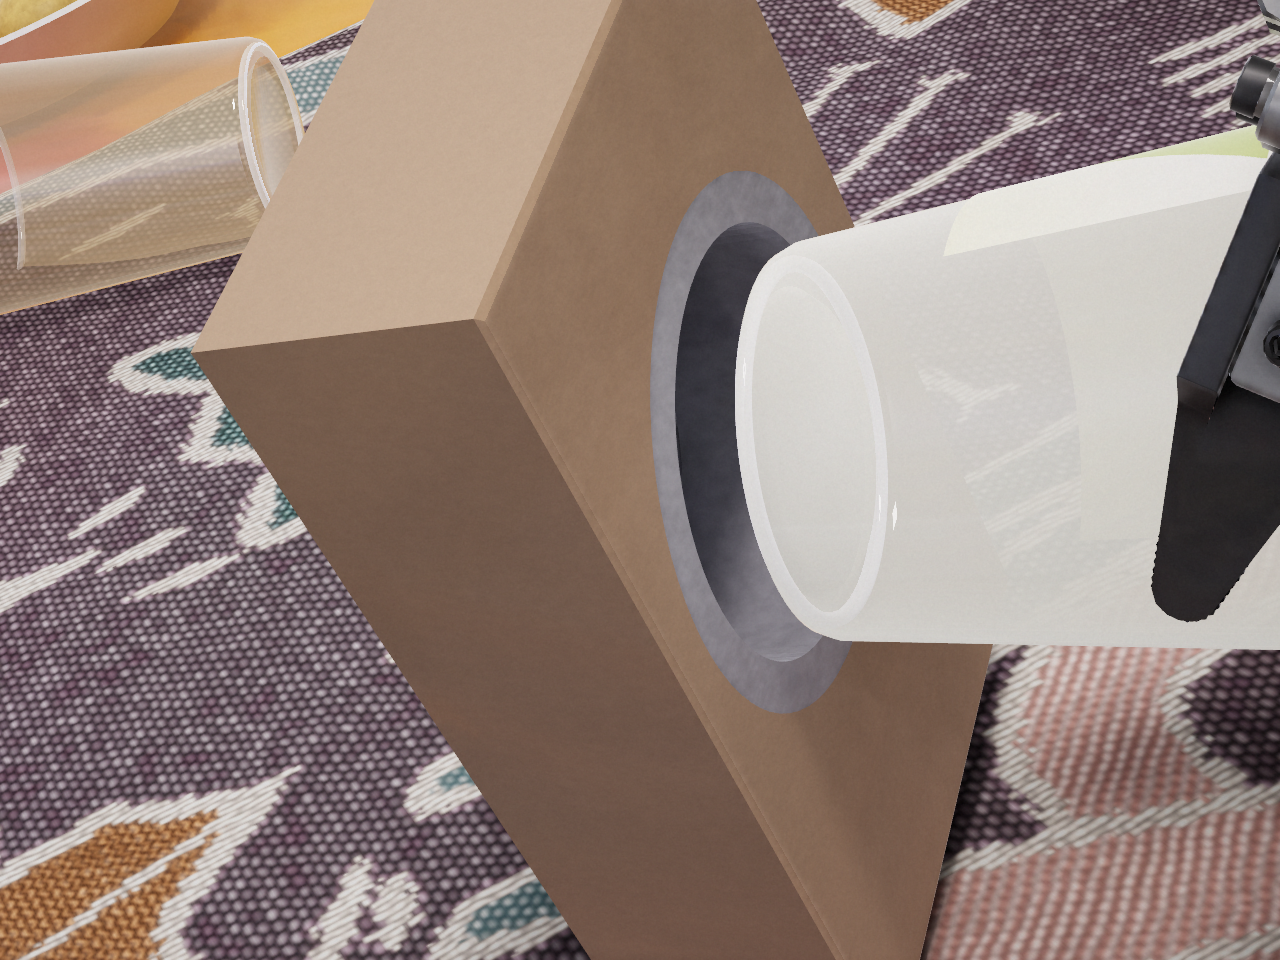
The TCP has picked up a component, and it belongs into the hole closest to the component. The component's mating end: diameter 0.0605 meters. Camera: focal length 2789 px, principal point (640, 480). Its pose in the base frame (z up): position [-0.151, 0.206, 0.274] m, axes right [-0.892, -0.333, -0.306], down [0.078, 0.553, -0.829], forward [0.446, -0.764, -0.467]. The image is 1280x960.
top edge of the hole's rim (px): (752, 222)
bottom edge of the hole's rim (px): (792, 660)
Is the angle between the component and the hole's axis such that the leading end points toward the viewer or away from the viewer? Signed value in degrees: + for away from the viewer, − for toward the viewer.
-2.3
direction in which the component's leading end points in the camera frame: [-0.90, 0.12, 0.41]
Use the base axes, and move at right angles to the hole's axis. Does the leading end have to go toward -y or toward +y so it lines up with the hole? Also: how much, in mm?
1 mm +y
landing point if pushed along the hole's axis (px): (780, 451)
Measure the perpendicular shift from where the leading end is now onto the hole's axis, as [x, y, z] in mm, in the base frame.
[0.0, 1.5, 2.6]
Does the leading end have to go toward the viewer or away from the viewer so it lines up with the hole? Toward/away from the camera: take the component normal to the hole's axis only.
toward
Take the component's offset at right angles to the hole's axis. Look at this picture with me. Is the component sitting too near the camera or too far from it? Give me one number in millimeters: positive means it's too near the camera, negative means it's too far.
-3 mm
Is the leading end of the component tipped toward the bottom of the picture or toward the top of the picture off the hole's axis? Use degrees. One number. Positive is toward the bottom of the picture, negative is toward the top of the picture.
2.1
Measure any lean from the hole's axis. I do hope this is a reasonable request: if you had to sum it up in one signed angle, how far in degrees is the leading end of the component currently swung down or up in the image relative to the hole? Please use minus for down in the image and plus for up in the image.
-2.1°
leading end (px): (802, 449)
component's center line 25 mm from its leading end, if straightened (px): (971, 434)
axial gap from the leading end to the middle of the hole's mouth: 3 mm
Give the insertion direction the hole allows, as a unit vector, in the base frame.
[1.00, 0.00, 0.00]
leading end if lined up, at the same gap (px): (794, 439)
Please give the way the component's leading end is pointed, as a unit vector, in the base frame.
[1.00, 0.05, -0.01]
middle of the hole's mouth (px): (772, 441)
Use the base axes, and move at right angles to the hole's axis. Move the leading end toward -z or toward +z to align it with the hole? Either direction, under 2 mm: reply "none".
+z
